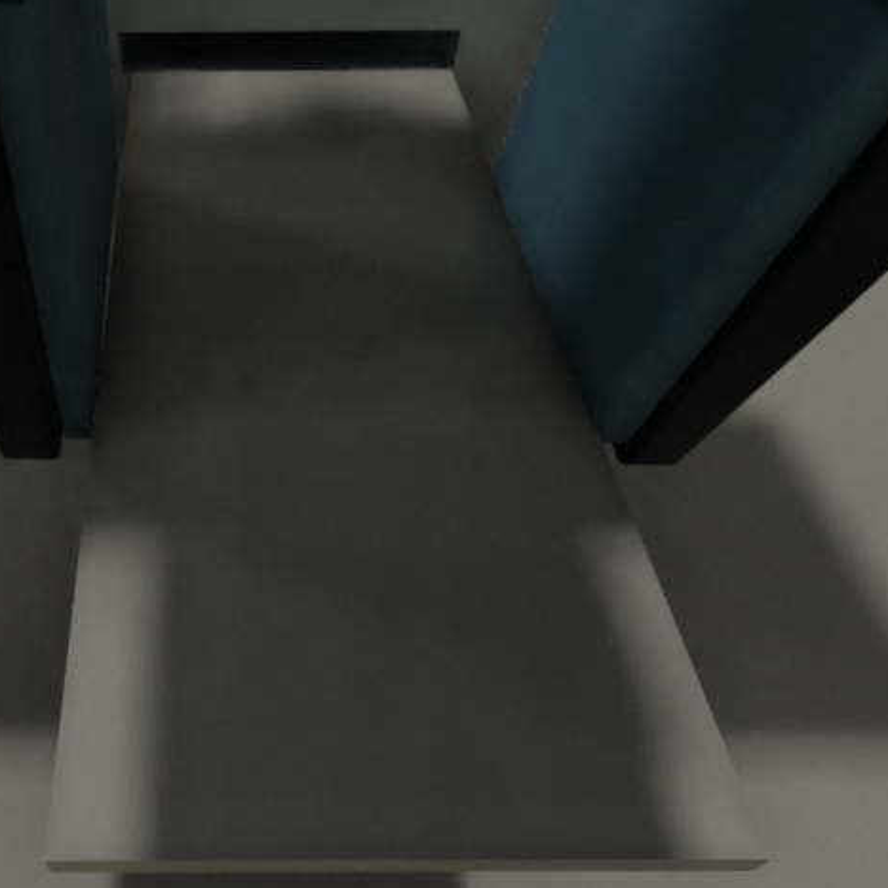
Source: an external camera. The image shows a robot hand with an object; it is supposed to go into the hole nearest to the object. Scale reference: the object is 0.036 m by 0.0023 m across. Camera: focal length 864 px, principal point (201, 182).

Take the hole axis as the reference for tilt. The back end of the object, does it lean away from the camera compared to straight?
Yes
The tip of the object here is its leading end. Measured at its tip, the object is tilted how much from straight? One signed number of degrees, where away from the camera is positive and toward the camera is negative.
-2°
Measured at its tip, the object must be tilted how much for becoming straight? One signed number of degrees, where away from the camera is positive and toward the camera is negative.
+2°
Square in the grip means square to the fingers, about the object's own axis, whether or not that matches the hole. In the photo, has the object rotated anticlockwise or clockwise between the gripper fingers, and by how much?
It has rotated 2° anticlockwise between the fingers.
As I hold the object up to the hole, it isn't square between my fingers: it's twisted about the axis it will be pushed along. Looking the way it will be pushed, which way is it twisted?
Counterclockwise
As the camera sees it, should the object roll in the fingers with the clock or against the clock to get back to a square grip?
with the clock
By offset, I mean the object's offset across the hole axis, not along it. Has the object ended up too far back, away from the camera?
Yes
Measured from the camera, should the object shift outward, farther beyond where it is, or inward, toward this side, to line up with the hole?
Inward
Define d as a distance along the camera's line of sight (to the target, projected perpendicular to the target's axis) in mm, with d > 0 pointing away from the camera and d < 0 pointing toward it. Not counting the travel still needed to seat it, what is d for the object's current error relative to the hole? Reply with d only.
2
